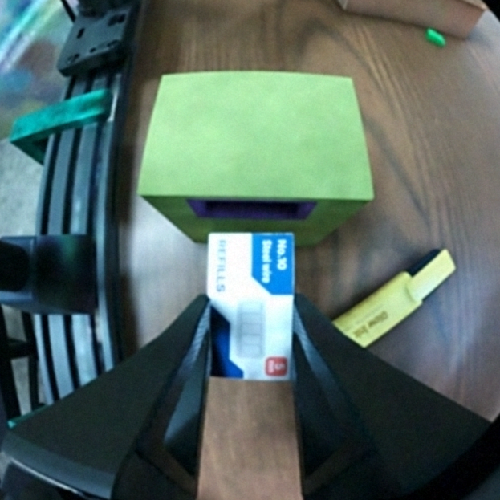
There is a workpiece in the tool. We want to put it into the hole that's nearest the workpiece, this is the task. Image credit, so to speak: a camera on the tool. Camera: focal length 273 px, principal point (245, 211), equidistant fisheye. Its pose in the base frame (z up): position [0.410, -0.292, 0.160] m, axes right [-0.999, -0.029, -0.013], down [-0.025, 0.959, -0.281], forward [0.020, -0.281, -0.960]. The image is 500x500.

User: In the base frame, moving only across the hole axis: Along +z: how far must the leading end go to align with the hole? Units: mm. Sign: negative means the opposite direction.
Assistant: 12.8
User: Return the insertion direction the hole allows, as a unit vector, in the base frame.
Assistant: [0.00, -1.00, 0.00]
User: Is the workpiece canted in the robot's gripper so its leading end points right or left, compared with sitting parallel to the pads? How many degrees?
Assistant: Right, 1 degree
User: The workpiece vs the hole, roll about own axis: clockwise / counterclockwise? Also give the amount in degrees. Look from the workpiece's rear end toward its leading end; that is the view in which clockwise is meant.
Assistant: Counterclockwise, 5 degrees
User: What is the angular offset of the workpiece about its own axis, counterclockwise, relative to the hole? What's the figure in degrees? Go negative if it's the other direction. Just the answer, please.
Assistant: 5
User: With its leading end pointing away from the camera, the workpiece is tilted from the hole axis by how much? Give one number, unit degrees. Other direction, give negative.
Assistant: -3
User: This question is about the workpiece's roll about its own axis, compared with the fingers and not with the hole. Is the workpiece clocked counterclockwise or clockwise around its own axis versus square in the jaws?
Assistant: Counterclockwise
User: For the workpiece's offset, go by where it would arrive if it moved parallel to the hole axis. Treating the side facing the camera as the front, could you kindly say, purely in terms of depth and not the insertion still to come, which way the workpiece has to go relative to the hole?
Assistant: Toward the front
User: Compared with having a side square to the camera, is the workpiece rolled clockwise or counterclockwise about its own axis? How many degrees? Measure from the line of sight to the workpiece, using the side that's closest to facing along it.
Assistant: Counterclockwise, 5 degrees
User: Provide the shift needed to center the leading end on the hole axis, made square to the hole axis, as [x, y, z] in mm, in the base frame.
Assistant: [0.6, 0.0, 12.8]
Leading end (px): (252, 236)
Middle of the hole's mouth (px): (251, 210)
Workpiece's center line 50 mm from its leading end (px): (250, 366)
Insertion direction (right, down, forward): [0.03, -0.96, 0.28]
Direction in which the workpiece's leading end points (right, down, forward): [0.02, -0.97, 0.23]
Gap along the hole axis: 6.2 mm
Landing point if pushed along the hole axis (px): (252, 220)
